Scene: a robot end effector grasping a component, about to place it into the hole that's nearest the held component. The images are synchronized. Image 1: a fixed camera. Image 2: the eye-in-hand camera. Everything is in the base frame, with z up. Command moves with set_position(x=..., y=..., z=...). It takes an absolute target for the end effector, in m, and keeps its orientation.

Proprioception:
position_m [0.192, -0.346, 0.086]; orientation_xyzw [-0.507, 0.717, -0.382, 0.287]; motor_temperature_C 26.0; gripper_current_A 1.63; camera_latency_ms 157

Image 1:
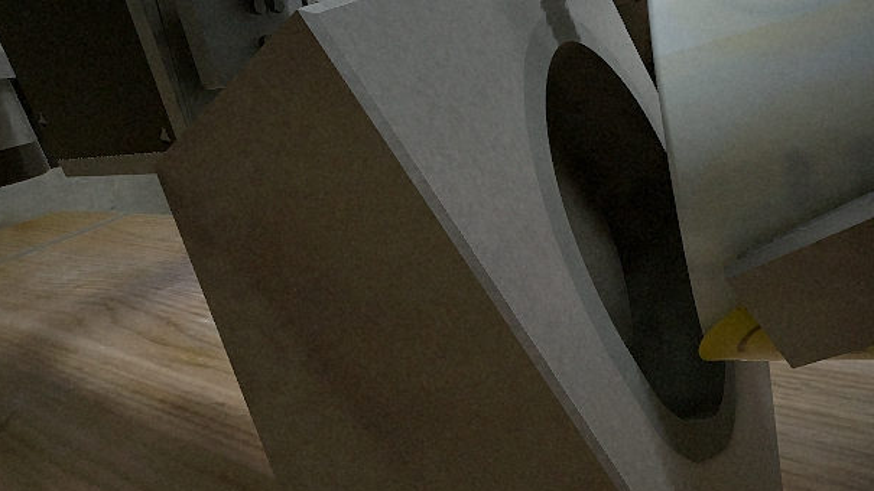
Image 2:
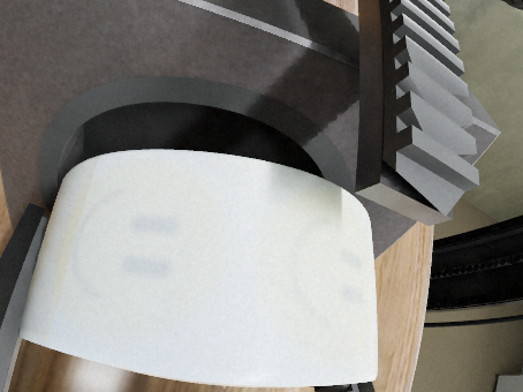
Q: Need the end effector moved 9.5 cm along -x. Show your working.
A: Now at [0.192, -0.346, 0.086]
Move by [-0.095, 0.000, 0.000]
x: 0.192 - 0.095 = 0.097
y: -0.346 + 0.000 = -0.346
z: 0.086 + 0.000 = 0.086
Final answer: set_position(x=0.097, y=-0.346, z=0.086)
